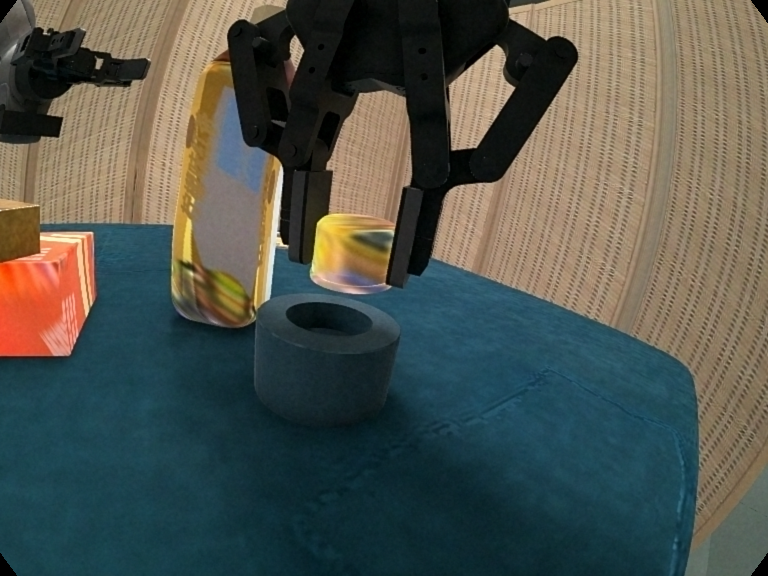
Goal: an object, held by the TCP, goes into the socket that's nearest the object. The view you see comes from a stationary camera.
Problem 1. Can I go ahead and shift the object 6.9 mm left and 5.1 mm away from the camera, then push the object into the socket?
No. Tilt the object's top 3° right and 9° away from the camera, pivoting on its lower end. Then make that move, and push it straight in.
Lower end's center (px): (352, 276)
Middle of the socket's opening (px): (329, 317)
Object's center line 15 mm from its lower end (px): (356, 242)
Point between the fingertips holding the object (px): (353, 253)
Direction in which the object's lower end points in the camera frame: [-0.15, 0.90, 0.40]
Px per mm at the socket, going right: 2.2
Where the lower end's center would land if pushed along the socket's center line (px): (344, 323)
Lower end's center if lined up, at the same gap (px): (336, 271)
